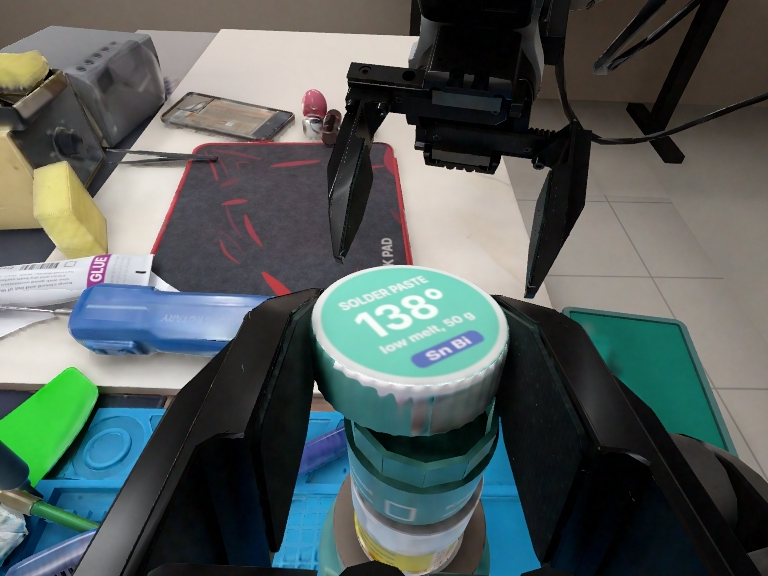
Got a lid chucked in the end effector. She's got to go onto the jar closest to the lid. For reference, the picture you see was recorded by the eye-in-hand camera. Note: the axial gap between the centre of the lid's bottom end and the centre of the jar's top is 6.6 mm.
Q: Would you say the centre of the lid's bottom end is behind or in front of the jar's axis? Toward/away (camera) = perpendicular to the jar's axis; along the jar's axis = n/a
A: Behind
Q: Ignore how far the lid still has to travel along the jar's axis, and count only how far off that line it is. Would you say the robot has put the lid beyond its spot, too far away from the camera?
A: Yes
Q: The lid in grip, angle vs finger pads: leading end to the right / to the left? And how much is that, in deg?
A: Left, 1 degree
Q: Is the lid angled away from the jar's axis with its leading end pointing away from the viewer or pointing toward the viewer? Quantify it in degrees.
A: Toward, 12 degrees
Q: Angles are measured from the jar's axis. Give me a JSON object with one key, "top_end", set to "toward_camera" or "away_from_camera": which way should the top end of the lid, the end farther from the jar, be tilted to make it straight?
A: {"top_end": "toward_camera"}
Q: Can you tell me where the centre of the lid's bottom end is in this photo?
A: (405, 361)
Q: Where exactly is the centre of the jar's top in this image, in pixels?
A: (424, 393)
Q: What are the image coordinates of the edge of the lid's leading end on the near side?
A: (393, 436)
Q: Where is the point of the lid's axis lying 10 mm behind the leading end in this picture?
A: (409, 323)
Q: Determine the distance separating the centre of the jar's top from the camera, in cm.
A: 9.9 cm
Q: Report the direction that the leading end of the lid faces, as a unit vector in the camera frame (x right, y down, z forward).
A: [-0.04, 0.83, 0.56]
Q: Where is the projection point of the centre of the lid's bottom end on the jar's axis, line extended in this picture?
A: (427, 376)
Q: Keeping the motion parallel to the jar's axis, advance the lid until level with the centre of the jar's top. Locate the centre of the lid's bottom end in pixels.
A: (404, 379)
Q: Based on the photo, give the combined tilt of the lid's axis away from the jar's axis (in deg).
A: 12 degrees
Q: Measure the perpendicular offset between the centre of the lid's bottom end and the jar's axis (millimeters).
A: 5.5 mm
